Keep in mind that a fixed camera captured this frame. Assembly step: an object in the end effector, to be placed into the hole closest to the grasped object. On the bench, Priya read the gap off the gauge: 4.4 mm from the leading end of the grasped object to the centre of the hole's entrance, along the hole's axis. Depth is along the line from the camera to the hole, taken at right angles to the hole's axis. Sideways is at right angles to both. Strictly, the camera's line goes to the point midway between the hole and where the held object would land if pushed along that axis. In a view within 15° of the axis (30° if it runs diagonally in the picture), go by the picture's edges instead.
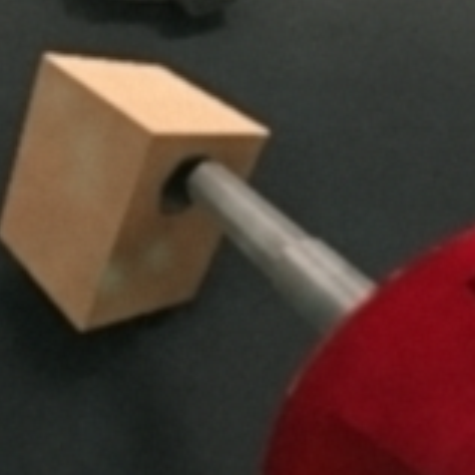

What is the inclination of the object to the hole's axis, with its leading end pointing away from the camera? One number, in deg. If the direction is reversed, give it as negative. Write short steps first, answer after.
If it were straight, the object would be seen about 58° from end-on
It's seen about 38° from end-on
Its back end leans 58 - 38 = 20° towards the camera, so its leading end points away from the camera
So: 20
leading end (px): x=205, y=181
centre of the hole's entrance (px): x=185, y=185
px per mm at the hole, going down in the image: 4.1
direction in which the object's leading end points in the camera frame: [-0.34, -0.45, 0.83]
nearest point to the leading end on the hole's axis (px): x=197, y=194
